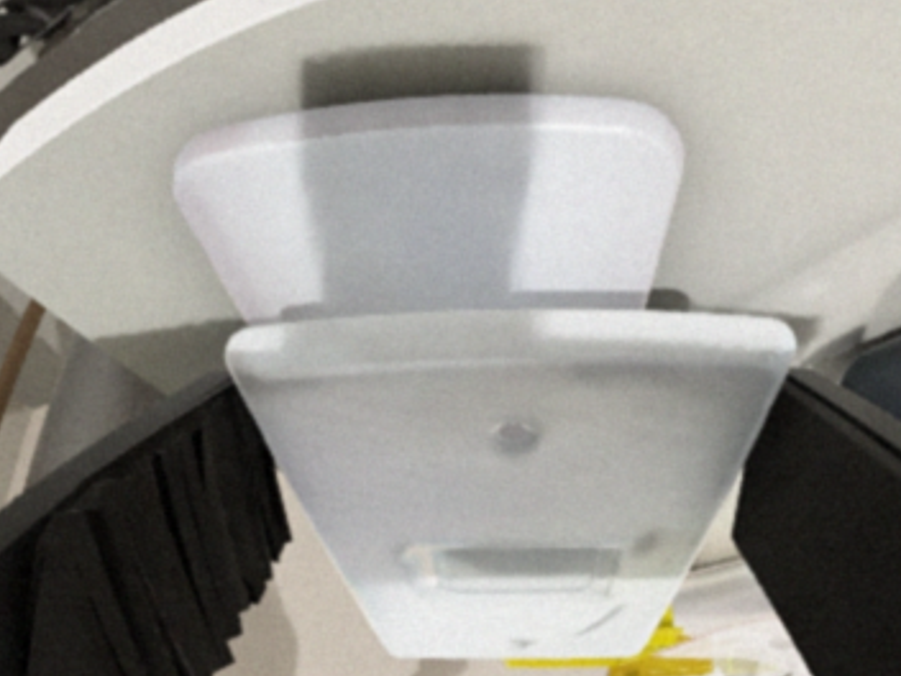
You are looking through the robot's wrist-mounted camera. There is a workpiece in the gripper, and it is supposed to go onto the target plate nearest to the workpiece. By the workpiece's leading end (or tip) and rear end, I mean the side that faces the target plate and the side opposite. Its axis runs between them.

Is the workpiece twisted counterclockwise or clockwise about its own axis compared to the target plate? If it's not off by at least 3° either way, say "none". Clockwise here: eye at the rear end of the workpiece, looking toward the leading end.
none

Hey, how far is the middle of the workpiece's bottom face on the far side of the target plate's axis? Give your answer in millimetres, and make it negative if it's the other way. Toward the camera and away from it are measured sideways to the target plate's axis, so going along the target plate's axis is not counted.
11

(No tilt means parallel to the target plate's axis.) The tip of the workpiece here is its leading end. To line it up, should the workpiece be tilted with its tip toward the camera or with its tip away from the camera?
Tilt it 13° with its tip toward the camera.

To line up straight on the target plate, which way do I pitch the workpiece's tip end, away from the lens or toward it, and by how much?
Toward the lens, 13°

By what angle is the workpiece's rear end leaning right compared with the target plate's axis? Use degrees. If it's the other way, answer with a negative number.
-1
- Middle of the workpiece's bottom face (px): [514, 545]
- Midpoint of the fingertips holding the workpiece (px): [510, 458]
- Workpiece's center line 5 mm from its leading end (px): [514, 568]
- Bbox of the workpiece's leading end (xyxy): [219, 314, 804, 643]
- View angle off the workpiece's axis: 61°

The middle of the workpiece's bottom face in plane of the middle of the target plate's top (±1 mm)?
No
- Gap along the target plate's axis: 28 mm
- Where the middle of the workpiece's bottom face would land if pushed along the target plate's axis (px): [513, 414]
